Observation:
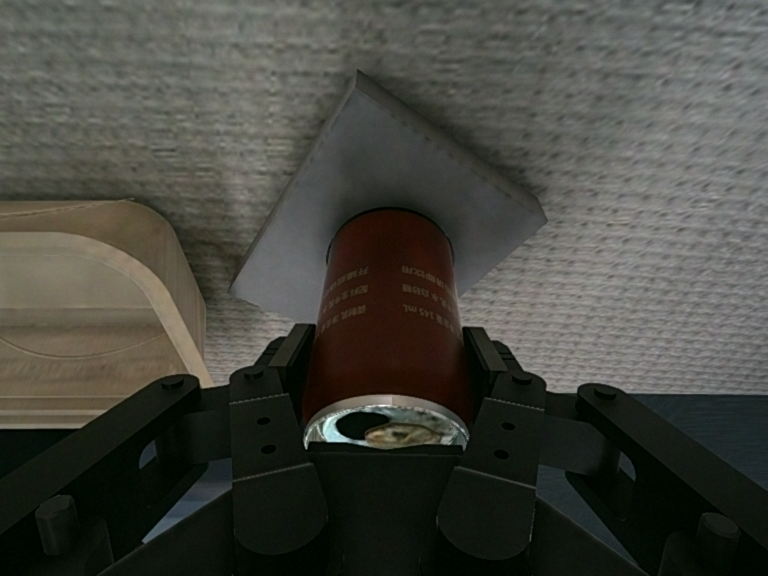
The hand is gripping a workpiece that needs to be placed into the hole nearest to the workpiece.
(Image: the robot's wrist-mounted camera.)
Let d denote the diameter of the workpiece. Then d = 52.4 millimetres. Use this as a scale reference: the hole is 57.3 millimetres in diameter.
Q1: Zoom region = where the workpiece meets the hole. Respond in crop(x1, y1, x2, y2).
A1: crop(110, 50, 570, 510)
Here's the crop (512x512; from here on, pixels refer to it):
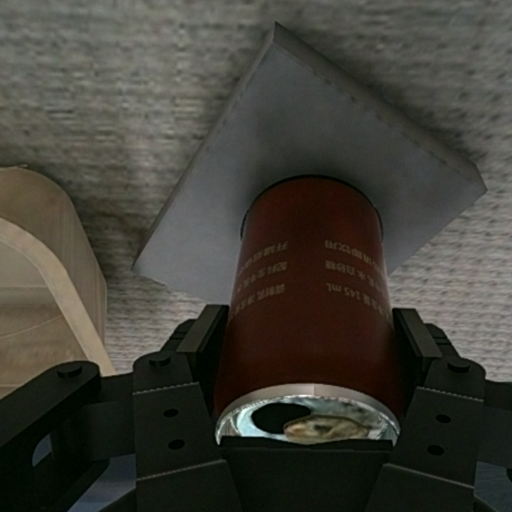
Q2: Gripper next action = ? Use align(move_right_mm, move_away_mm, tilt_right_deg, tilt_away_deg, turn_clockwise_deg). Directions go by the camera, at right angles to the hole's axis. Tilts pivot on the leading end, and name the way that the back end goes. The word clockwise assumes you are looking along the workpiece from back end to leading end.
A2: align(-0.1, 5.6, 1, 1, 0)
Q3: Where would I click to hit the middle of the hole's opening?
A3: (311, 238)
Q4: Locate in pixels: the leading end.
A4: (312, 230)
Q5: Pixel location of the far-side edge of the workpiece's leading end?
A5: (313, 277)
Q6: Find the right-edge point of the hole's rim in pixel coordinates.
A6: (383, 237)
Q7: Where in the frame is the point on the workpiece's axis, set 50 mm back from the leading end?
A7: (310, 330)
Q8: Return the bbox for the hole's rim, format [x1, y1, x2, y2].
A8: [240, 179, 383, 287]
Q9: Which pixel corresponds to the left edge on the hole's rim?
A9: (241, 240)
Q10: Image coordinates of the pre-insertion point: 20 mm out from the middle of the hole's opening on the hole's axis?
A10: (312, 274)
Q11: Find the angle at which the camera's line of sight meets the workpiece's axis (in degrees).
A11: 40 degrees
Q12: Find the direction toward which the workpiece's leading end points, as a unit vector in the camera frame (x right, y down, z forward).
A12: [0.02, -0.69, 0.72]
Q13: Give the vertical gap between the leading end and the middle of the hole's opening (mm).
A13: 1.2 mm
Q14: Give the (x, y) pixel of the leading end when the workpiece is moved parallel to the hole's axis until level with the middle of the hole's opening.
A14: (312, 228)
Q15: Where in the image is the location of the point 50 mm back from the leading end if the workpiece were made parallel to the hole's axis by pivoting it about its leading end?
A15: (314, 332)
